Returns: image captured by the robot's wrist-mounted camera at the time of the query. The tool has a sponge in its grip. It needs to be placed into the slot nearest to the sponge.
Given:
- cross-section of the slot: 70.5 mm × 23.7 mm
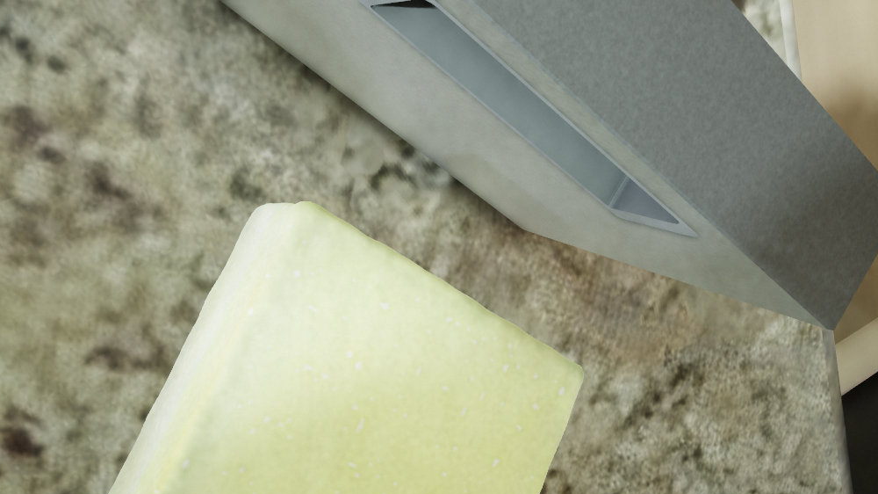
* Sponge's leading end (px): (432, 285)
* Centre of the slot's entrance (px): (533, 120)
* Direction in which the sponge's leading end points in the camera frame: [0.40, -0.89, 0.22]
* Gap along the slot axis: 36 mm
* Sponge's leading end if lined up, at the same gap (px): (432, 285)
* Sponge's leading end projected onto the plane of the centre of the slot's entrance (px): (533, 121)

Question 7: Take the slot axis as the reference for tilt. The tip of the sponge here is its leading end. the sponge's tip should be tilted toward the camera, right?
yes

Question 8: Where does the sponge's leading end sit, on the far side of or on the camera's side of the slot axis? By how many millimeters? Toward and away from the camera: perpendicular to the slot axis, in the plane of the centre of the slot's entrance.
0 mm

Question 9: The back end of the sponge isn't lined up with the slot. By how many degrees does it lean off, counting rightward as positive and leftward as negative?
+8°

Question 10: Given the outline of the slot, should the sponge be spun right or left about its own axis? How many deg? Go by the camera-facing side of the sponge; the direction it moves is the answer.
Right, 1°
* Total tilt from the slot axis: 11°
